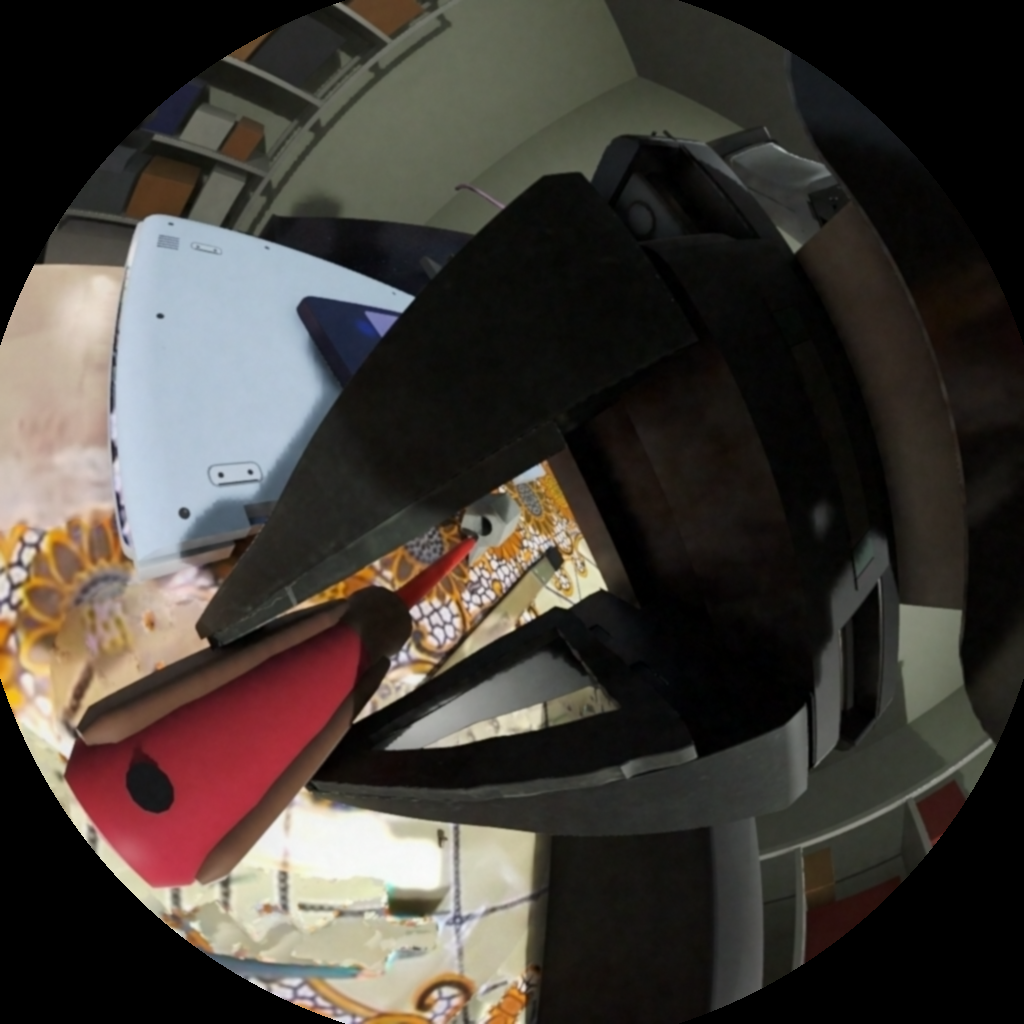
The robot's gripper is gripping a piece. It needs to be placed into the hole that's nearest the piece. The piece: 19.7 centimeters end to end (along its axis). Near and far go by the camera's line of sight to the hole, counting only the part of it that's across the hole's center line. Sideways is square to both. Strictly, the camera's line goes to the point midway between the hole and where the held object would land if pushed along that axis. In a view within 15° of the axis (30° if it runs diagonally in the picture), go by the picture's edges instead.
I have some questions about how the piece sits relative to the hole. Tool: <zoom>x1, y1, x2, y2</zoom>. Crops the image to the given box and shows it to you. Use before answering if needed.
<zoom>430, 490, 530, 590</zoom>
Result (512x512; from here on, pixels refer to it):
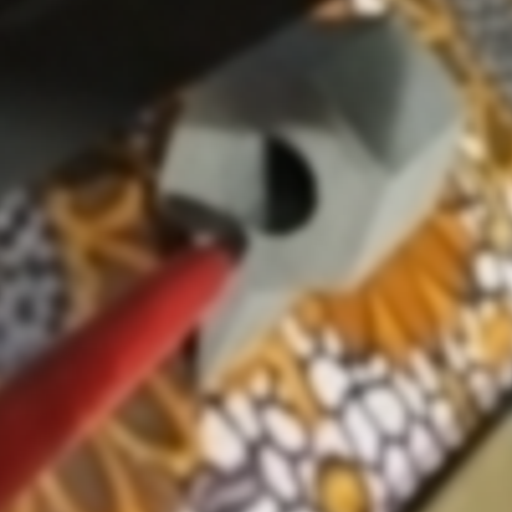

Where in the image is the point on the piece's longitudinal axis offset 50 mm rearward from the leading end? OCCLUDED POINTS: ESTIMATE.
(88, 354)

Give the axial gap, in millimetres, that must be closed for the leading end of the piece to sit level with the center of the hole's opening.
1.5 mm

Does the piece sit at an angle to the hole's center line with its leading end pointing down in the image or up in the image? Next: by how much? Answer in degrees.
down, 1°

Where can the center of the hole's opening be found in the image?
(269, 186)

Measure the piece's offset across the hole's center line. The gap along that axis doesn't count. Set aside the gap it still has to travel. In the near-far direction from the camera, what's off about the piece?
It's too far from the camera.

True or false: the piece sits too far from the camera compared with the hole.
True

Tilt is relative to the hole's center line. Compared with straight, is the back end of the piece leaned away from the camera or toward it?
Toward the camera

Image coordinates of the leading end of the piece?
(244, 238)

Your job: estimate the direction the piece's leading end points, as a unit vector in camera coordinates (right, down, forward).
[0.17, -0.13, 0.98]

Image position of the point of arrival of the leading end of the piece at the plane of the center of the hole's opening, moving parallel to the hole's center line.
(250, 233)

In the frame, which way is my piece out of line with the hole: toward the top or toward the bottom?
bottom

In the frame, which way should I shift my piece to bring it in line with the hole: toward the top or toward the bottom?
top
